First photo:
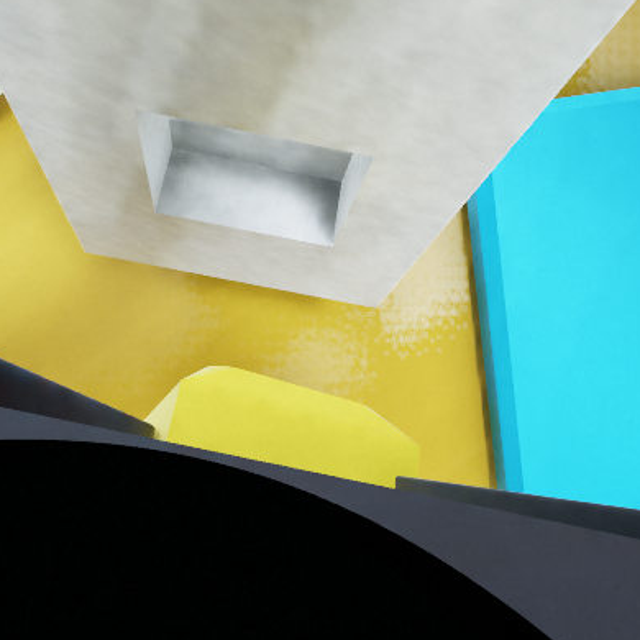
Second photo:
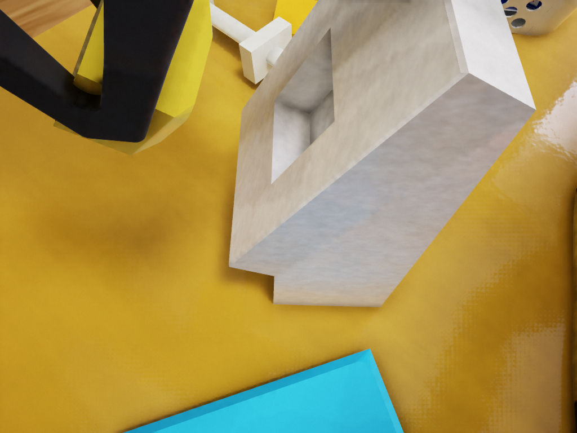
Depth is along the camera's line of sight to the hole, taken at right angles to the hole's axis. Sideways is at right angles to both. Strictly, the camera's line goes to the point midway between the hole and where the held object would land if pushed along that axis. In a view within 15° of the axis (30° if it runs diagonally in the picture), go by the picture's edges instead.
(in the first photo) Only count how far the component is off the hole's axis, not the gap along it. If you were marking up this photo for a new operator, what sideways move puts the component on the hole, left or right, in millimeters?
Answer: Left, 9.5 mm

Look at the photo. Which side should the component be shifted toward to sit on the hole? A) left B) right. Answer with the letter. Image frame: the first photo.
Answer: A

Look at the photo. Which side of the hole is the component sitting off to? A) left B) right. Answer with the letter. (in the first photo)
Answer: B

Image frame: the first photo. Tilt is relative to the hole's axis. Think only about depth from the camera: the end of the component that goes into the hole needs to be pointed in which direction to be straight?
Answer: Toward the camera
